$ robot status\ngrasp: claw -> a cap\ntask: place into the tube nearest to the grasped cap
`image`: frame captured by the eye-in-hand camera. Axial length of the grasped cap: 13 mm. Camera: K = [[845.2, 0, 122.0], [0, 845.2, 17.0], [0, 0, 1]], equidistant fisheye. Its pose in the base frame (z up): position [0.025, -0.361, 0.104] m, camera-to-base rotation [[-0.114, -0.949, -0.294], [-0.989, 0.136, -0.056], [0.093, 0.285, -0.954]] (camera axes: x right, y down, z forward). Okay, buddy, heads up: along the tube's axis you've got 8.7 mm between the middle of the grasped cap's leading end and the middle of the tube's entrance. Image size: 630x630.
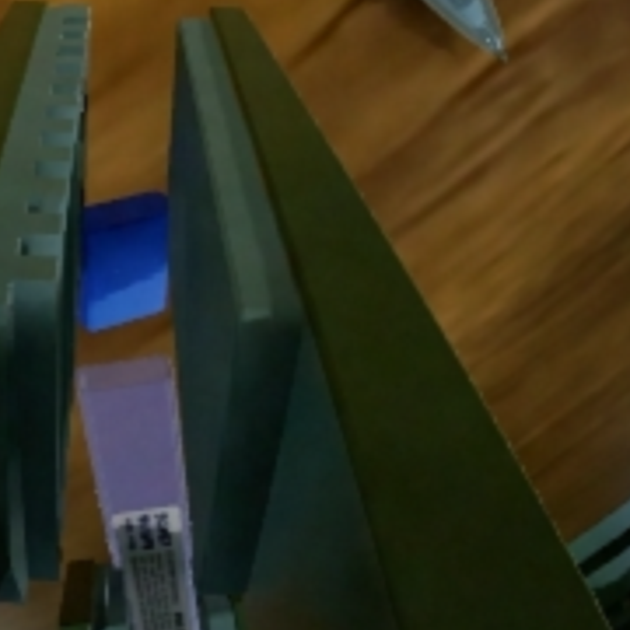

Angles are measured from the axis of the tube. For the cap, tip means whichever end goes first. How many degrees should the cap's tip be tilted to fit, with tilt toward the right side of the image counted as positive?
8°
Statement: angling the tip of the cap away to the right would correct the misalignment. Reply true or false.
true
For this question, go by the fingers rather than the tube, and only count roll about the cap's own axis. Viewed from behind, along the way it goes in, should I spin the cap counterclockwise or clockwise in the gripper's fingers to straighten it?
clockwise
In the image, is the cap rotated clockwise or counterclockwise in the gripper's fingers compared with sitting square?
counterclockwise
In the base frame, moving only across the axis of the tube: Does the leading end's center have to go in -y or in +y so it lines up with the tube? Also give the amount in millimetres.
+y, 0.6 mm
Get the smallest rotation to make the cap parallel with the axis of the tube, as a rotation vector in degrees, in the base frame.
[0, 0, 8]
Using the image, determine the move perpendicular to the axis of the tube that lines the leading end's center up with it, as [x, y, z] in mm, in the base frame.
[0.0, 0.6, -0.1]
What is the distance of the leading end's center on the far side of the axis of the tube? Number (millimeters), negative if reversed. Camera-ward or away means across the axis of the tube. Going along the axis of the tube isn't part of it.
-0.1
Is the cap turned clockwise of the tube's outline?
No.
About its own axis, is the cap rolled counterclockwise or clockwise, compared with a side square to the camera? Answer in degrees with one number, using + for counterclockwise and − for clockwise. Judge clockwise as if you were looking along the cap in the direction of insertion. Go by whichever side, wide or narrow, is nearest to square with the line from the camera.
29
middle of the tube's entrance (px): (124, 374)
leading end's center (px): (120, 313)
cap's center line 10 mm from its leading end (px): (123, 232)
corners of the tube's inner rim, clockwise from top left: (79, 369), (164, 356), (169, 378), (81, 391)
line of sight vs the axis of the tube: 48°
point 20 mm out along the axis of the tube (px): (101, 223)
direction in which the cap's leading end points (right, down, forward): [-0.03, 0.95, 0.30]
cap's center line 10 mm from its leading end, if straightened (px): (108, 234)
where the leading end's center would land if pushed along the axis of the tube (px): (129, 373)
